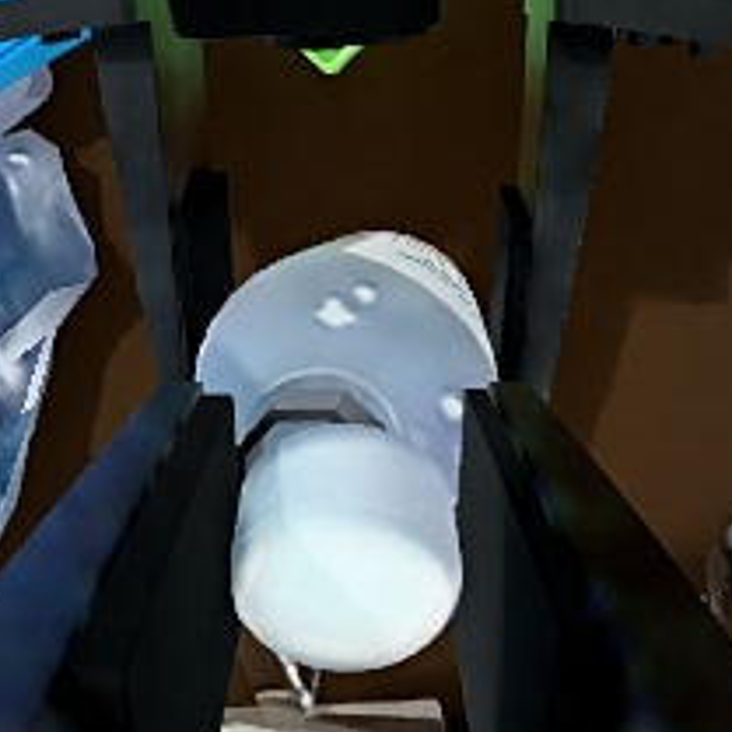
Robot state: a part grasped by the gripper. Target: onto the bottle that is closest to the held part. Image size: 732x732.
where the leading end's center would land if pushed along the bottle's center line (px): [350, 499]
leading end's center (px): [346, 513]
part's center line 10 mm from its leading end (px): [344, 581]
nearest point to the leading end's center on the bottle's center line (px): [300, 496]
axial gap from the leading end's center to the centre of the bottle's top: 4.0 mm

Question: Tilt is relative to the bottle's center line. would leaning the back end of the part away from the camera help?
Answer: no
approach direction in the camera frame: [0.12, -0.40, 0.91]

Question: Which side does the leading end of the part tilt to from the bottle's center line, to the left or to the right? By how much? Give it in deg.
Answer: 11 deg left

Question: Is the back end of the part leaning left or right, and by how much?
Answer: Right, 11°
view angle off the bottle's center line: 23 deg
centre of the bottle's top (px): [306, 482]
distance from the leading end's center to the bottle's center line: 5.0 mm
